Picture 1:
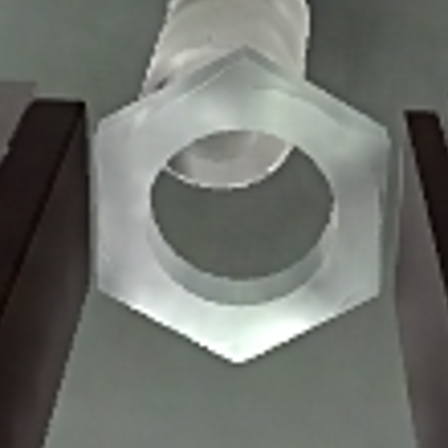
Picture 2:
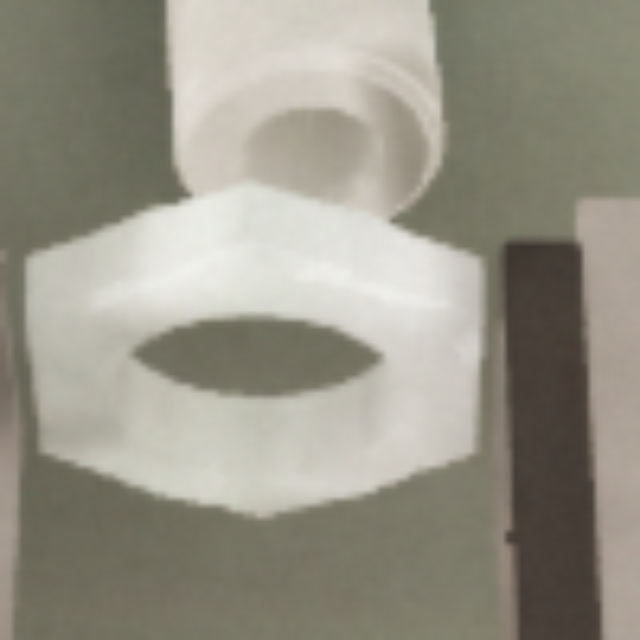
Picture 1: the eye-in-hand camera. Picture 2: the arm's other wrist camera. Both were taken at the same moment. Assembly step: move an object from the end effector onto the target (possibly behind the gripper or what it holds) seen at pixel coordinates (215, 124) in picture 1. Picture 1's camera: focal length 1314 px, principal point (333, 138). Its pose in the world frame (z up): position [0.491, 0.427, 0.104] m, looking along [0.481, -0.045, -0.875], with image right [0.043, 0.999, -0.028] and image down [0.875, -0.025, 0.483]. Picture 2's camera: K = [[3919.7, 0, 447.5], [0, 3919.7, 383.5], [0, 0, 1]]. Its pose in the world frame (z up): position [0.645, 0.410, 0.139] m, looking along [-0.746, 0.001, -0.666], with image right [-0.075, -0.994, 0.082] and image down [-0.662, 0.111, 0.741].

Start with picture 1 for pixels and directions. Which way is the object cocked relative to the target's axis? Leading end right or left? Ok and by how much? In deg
left, 2°
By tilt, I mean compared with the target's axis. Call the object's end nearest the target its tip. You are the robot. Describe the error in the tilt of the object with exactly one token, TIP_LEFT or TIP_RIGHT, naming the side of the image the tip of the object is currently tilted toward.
TIP_LEFT
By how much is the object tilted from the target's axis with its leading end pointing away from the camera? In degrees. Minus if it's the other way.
10
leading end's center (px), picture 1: (242, 197)
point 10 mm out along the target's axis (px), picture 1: (198, 201)
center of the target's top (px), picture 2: (311, 158)
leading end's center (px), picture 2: (257, 318)
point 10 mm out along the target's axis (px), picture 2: (326, 339)
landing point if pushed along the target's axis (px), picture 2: (247, 158)
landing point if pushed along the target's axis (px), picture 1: (253, 128)
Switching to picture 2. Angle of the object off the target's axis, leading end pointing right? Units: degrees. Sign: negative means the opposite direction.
4
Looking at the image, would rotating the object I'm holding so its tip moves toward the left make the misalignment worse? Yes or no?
No
